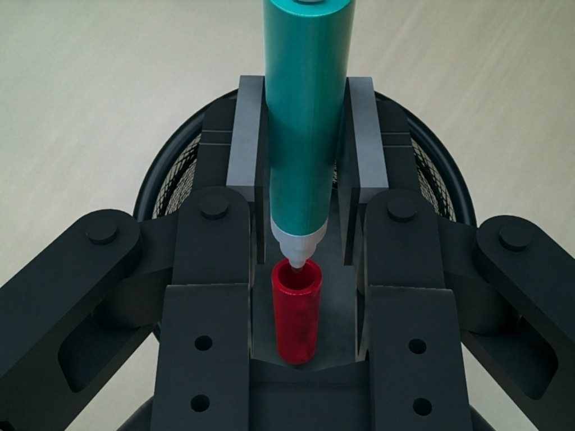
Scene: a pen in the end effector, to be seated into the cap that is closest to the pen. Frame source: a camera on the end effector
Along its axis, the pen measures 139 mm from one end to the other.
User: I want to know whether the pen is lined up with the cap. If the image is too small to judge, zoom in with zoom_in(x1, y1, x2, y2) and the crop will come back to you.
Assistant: zoom_in(240, 170, 370, 300)
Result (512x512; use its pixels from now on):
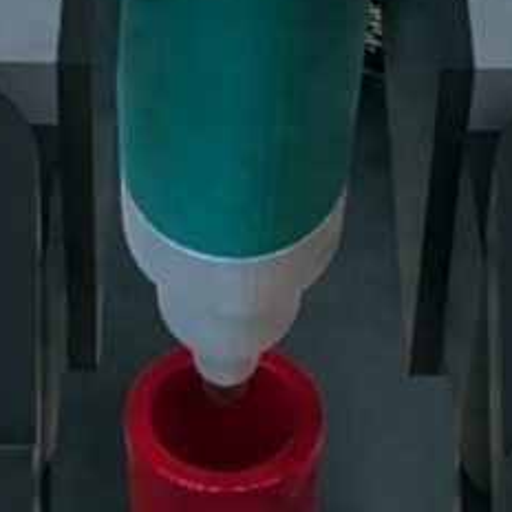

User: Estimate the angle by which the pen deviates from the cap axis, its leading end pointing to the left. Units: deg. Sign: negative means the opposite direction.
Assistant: 0.7

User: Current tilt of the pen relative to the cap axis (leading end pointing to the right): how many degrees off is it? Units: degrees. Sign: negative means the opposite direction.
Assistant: -0.7

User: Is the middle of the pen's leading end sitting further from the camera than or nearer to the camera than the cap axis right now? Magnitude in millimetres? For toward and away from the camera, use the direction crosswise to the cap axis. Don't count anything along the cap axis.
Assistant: Further, 1 mm

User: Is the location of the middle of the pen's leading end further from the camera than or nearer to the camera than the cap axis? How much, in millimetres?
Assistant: Further, 1 mm

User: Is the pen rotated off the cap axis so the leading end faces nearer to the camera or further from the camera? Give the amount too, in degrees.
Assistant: Further, 18.5°

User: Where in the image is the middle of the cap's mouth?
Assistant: (224, 412)

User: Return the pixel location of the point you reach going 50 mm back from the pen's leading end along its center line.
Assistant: (236, 115)

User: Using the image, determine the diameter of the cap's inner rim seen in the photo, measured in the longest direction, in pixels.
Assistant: 148 px

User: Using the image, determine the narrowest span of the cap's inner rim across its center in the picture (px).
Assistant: 113 px

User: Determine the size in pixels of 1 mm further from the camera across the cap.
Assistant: 9.2

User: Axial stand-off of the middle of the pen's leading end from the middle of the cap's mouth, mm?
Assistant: 2 mm

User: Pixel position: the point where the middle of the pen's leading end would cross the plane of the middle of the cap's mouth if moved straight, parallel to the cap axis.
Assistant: (224, 403)
